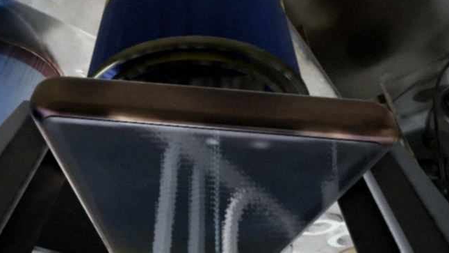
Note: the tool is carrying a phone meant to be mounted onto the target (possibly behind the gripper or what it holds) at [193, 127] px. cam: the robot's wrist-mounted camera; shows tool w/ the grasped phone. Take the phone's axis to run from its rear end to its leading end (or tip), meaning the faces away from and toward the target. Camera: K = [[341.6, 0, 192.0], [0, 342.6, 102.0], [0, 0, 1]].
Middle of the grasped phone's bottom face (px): (194, 213)
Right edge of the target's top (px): (308, 127)
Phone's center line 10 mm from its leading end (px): (193, 239)
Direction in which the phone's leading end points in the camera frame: [0.06, -0.80, 0.60]
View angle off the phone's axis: 71°
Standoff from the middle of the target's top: 42.8 mm
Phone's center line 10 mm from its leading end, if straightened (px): (194, 239)
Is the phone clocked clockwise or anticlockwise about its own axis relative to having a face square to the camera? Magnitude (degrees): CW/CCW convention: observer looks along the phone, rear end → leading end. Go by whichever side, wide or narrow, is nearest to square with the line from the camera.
2° clockwise
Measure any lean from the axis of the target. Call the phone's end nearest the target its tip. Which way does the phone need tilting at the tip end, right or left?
Left
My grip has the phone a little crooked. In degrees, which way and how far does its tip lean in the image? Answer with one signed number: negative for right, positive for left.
-3°
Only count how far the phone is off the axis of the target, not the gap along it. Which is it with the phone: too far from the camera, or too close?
Too close to the camera, 1.6 mm.
